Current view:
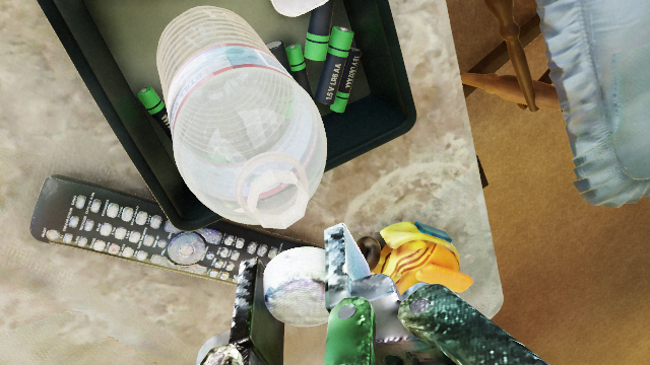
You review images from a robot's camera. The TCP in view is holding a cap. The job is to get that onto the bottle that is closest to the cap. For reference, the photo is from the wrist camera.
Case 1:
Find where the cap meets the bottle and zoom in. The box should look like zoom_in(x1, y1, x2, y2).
zoom_in(170, 140, 390, 360)
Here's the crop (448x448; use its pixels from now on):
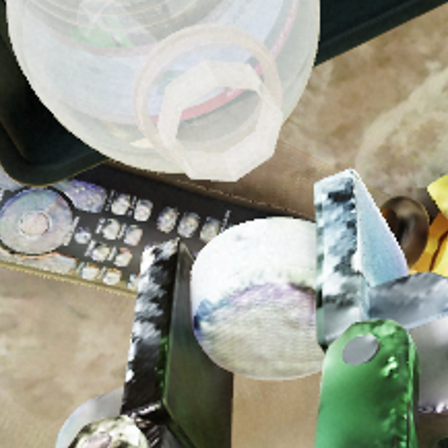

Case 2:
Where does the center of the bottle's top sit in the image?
(225, 131)

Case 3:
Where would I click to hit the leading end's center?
(275, 277)

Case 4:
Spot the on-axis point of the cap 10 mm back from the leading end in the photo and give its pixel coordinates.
(278, 326)

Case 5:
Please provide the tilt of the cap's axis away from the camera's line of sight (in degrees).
46.6

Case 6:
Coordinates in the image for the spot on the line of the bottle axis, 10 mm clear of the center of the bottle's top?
(239, 160)

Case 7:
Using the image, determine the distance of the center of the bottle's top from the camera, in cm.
21.9 cm

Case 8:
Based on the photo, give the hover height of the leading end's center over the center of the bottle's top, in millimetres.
31.2

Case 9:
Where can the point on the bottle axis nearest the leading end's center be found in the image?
(272, 230)

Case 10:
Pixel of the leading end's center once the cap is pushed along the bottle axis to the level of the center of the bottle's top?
(228, 175)

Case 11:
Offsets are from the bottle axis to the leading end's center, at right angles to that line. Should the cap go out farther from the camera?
No

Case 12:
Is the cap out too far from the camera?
Yes

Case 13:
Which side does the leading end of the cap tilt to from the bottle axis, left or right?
Right

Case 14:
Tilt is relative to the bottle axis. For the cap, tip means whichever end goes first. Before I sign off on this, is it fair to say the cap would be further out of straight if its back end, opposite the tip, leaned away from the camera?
Yes
